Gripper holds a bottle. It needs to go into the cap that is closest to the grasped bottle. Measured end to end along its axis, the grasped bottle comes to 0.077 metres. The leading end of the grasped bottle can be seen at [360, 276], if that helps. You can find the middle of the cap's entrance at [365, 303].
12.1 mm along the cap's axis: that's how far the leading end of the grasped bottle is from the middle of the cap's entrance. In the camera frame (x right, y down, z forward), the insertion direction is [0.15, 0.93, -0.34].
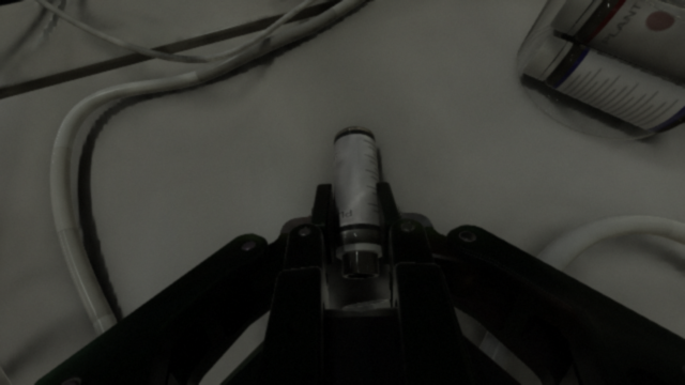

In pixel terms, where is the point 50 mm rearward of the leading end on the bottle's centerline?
[356, 178]

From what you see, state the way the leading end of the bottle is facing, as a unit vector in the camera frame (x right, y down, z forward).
[0.02, 0.89, -0.45]

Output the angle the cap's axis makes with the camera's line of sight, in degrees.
85°

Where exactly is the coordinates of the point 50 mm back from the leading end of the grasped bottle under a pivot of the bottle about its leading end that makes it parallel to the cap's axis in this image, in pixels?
[343, 174]

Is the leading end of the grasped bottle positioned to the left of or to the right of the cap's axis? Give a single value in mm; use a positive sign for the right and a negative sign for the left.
-0.2

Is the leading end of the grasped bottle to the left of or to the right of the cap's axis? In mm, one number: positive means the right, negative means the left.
-0.2

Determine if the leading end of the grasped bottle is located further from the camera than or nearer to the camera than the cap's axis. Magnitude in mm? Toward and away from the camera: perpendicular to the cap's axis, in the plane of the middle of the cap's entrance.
Hard to tell from this view: probably between 26.0 mm nearer and 3.0 mm nearer. A closer look or another angle would help.

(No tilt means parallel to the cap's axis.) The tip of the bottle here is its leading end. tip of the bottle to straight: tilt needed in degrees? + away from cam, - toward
+7°

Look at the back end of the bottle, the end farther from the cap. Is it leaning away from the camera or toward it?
Away
